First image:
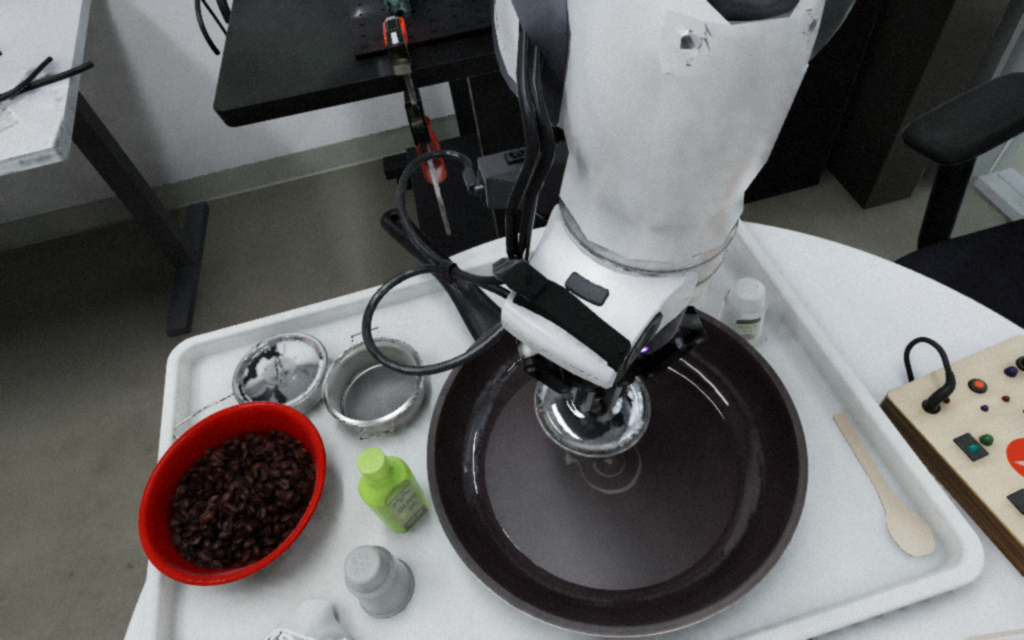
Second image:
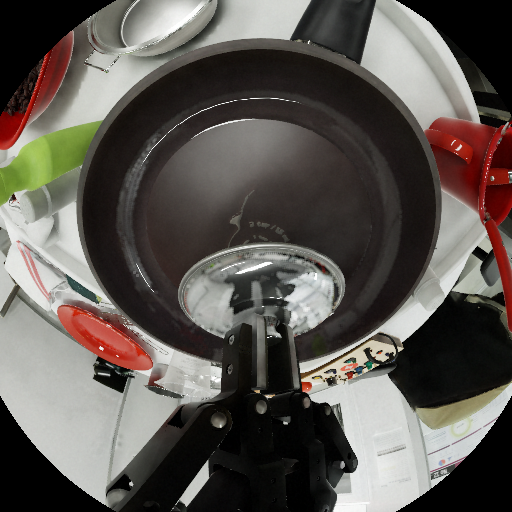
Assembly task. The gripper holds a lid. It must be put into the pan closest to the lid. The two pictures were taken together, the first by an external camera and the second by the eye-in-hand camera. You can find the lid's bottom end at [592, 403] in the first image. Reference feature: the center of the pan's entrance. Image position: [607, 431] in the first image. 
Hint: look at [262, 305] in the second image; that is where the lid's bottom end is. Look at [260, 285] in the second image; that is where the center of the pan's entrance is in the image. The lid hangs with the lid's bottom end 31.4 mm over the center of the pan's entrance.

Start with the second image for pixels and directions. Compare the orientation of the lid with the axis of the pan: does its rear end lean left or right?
Right
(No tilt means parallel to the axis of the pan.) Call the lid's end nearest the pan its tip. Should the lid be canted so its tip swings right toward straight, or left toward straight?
Right
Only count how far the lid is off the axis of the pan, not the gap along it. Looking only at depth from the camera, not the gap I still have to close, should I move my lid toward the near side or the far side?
Toward the far side.
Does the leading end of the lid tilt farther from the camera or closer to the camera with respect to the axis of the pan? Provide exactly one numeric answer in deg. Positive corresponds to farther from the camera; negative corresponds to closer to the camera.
-7
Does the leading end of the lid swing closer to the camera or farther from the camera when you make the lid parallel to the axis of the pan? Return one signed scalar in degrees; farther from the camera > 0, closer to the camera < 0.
7
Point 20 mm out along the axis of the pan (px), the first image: [607, 420]
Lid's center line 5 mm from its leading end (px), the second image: [263, 312]
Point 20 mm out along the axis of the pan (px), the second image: [261, 306]
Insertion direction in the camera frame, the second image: [0.00, -0.59, 0.80]
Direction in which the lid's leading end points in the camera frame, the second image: [-0.04, -0.69, 0.72]
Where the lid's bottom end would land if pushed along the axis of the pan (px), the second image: [261, 269]
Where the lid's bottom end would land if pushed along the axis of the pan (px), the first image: [592, 421]
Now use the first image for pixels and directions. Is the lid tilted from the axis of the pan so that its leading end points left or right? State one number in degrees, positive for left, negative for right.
7
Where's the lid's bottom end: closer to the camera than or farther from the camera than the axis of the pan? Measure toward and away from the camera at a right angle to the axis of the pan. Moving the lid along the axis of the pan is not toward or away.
Farther
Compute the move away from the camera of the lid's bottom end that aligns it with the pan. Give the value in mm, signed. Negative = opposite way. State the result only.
-9
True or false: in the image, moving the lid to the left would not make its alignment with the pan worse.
False
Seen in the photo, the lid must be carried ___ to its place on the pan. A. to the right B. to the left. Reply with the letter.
A
